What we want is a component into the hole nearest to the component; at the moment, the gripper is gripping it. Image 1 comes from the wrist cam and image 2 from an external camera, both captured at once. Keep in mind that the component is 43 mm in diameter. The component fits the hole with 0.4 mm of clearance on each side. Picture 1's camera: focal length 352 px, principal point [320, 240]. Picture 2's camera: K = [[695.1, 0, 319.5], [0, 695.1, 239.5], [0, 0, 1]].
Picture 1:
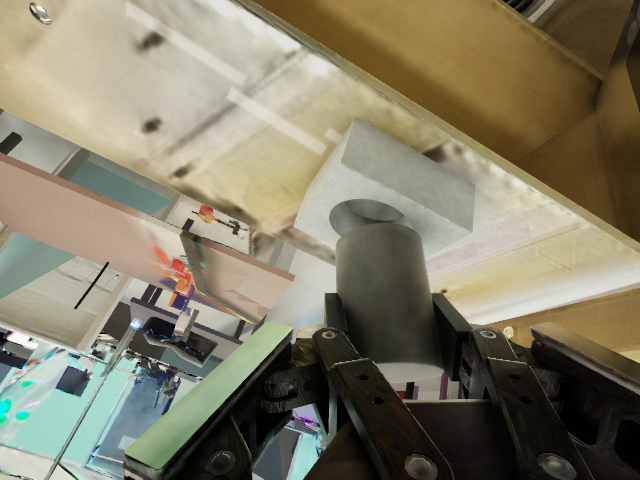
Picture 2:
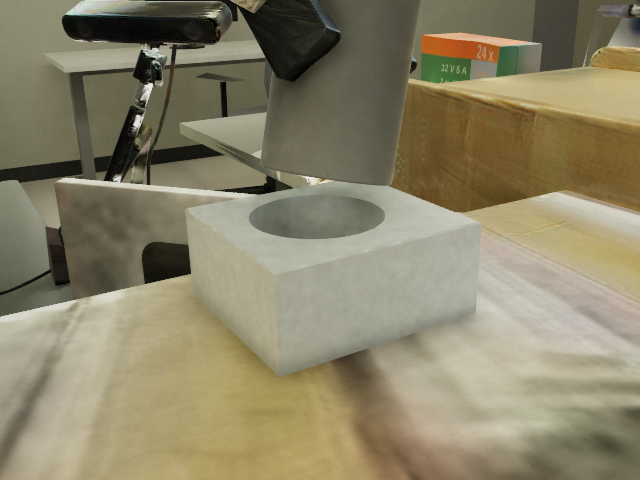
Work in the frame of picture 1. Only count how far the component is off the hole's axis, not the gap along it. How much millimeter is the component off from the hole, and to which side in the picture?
6.7 mm to the right
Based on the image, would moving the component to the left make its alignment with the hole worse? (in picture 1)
No
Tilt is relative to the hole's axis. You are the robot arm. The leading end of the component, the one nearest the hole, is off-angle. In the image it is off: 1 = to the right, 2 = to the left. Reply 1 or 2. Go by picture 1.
2
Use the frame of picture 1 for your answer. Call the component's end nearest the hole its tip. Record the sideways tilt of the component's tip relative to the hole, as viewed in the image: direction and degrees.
Left, 15°
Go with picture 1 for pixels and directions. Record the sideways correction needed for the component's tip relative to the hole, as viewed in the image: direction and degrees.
Right, 15°
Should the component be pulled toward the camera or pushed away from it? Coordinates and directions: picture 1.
pushed
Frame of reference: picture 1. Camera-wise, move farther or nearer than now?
Farther
